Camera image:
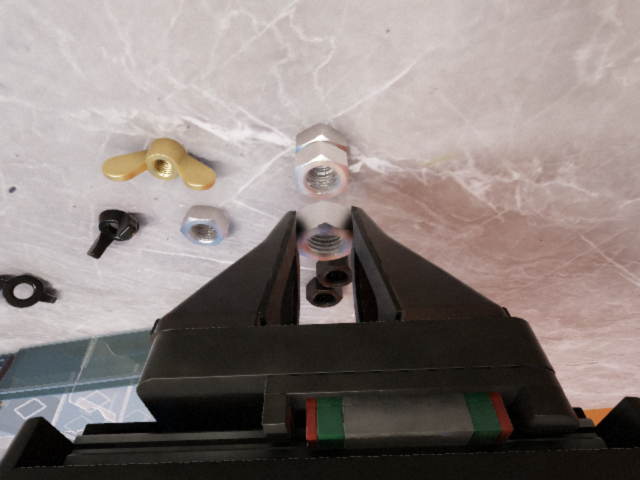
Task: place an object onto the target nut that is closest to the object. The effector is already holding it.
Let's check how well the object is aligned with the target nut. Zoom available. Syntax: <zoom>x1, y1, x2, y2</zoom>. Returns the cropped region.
<zoom>220, 110, 400, 290</zoom>
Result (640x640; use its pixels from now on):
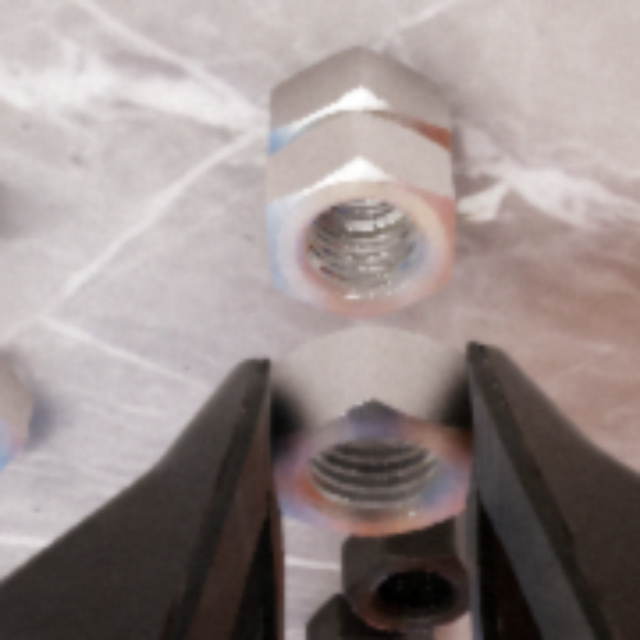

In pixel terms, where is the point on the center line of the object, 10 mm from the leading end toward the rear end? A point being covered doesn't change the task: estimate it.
(373, 467)

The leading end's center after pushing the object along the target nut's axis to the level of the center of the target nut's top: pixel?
(365, 234)

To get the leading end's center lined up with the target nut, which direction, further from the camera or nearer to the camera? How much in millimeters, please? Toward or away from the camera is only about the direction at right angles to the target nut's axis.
2.5 mm further

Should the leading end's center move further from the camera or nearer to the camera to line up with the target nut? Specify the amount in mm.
2.5 mm further

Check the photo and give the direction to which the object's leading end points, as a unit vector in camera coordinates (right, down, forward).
[-0.02, -0.83, 0.55]

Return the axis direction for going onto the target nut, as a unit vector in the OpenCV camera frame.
[-0.02, -0.76, 0.65]

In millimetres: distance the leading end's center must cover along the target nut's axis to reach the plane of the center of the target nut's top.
27.1 mm

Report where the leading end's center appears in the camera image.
(370, 392)

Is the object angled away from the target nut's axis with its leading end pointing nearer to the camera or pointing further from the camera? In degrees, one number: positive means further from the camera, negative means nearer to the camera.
-7

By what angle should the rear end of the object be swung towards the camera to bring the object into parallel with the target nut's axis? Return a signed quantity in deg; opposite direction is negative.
7

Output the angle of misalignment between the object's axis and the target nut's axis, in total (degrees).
7
